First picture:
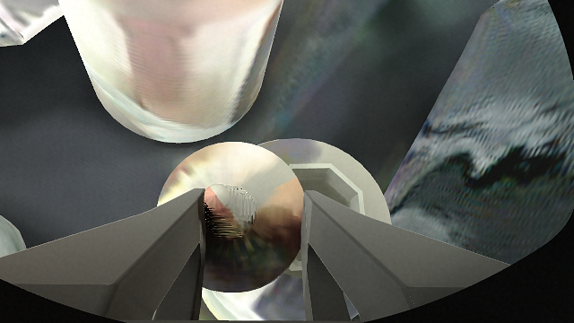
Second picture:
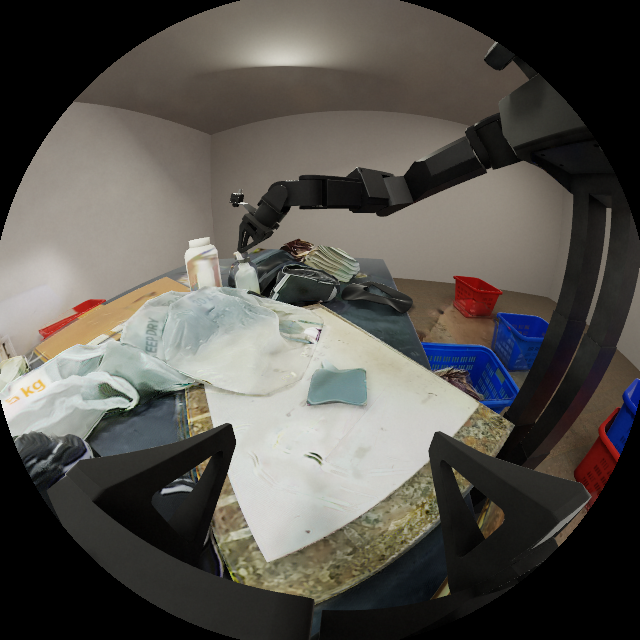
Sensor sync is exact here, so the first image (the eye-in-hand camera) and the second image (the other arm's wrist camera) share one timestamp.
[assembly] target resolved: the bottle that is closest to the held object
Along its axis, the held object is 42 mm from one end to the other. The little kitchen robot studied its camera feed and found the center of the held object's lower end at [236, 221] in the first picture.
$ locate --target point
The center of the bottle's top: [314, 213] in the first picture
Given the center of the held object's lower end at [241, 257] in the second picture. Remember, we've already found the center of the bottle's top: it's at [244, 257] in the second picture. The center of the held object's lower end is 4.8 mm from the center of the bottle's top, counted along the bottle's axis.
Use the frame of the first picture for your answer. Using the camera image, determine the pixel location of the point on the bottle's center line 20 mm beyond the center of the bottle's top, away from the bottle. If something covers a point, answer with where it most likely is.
[331, 196]

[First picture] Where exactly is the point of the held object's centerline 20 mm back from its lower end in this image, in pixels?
[228, 210]

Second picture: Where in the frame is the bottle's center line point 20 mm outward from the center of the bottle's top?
[243, 250]

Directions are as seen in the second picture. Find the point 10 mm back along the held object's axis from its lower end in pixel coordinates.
[240, 254]

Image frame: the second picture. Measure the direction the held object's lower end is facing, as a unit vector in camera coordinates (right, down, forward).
[-0.03, 0.81, 0.59]

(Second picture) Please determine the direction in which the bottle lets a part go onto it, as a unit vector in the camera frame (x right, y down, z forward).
[0.01, 0.90, 0.43]

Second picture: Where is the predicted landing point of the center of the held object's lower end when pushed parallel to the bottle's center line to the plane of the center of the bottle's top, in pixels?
[241, 259]

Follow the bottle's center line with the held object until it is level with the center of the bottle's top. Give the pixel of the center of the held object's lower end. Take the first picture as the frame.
[235, 224]

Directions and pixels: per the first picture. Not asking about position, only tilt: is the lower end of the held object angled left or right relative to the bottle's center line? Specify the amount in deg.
Right, 10 degrees

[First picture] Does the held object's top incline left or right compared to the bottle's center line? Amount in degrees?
Left, 10 degrees

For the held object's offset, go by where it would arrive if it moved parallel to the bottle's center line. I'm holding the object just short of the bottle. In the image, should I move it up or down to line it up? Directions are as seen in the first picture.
up

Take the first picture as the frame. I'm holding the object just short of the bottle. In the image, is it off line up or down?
down

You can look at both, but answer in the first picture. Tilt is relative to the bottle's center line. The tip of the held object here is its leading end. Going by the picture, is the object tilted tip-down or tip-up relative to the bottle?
tip-up

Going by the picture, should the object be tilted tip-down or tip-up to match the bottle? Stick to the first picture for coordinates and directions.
tip-down

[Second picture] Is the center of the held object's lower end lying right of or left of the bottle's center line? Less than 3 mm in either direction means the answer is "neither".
Left

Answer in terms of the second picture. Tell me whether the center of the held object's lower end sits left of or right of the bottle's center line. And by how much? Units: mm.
Left, 7.4 mm

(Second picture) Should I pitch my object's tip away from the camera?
No.

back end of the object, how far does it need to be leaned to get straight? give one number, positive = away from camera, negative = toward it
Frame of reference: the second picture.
+10°

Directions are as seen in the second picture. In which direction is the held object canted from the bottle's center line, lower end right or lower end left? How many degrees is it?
Right, 1 degree
